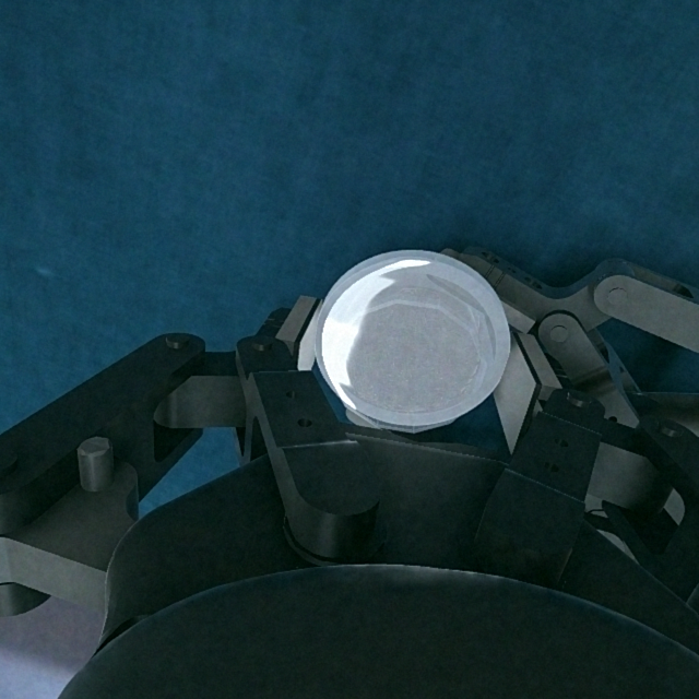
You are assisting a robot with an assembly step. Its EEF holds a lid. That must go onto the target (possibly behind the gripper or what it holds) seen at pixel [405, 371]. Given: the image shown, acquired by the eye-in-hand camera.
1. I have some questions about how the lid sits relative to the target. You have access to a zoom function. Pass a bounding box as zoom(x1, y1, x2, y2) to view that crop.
zoom(270, 150, 620, 500)
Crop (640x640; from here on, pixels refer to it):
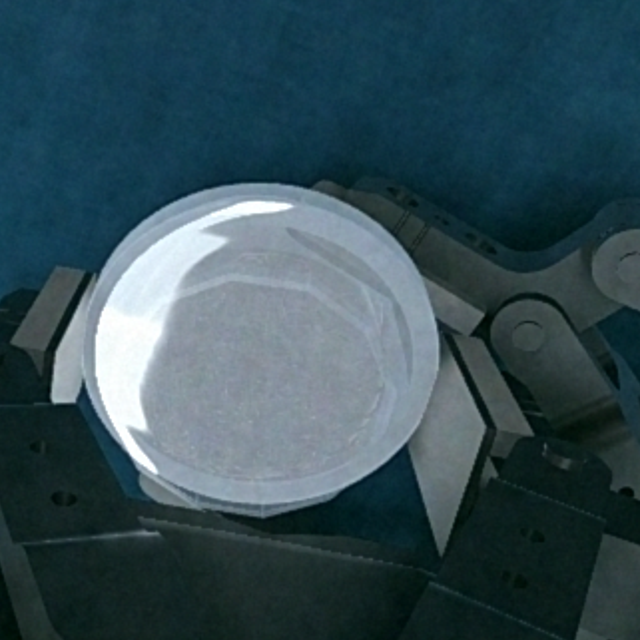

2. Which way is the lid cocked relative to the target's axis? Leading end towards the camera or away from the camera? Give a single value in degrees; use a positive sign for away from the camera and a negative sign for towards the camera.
-1

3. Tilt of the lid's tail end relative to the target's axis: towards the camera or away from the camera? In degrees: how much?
away, 1°

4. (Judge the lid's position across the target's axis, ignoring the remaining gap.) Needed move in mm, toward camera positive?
-15 mm

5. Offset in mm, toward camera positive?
15 mm

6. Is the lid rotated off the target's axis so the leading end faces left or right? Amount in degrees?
0°
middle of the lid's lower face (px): (256, 346)
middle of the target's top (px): (248, 404)
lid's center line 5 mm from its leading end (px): (255, 361)
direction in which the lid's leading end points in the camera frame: [0.13, -0.52, 0.84]
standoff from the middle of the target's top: 4 mm
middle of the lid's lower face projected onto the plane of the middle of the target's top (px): (257, 336)
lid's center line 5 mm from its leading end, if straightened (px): (255, 360)
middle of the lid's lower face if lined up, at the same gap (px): (247, 415)
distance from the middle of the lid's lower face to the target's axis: 15 mm
